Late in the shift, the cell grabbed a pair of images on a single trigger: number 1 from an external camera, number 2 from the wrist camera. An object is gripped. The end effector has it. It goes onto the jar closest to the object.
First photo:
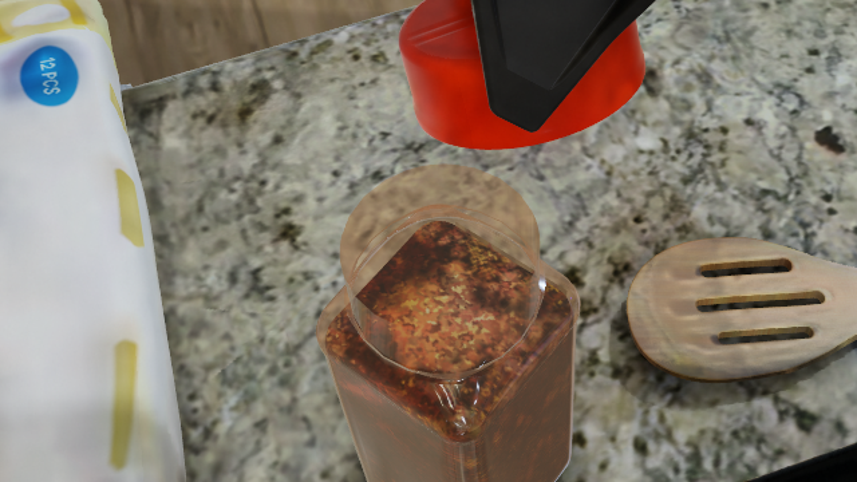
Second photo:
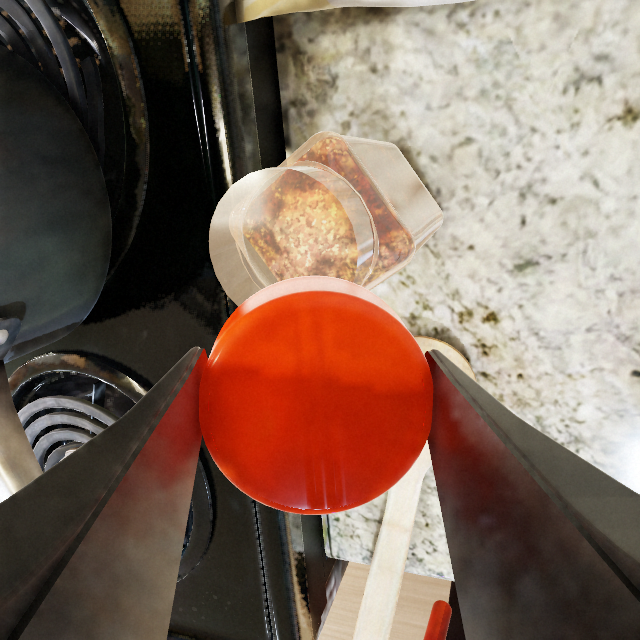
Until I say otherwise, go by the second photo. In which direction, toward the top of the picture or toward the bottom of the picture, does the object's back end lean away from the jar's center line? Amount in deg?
5 deg up

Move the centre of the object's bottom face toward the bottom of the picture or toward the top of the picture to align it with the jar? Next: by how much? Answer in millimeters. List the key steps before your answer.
Leading end at [313, 379], jar at [279, 251]
Gap along the axis ≈ 26.3 mm
Pushed straight on, it lands at [342, 347]
Its miss has a component of 89.0 px toward the bottom of the picture
Scale that way ≈ 3.03 px/mm
Offset = 89.0 / 3.03 = 29.4 mm
Final answer: 29.4 mm up

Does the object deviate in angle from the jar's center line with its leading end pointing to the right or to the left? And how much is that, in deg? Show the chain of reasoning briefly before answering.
Leading end at [313, 379]
20 mm back along its center line: [318, 408]
If it were straight, that would be at [284, 412]
The difference has a component of 31.3 px to the right
At about 3.99 px/mm, that's 31.3 / 3.99 = 7.8 mm
Its back end leans asin(7.8 / 20) = 23° that way, so its leading end points to the left
Final answer: 23 deg left

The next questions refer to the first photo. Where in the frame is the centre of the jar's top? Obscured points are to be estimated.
[439, 243]

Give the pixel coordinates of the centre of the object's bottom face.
[528, 87]

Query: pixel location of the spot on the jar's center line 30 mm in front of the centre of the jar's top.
[430, 172]

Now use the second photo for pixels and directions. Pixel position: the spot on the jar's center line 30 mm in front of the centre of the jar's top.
[232, 270]

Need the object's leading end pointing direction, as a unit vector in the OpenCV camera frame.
[-0.06, -0.22, 0.97]

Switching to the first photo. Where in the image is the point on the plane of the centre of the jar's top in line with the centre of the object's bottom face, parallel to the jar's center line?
[529, 152]
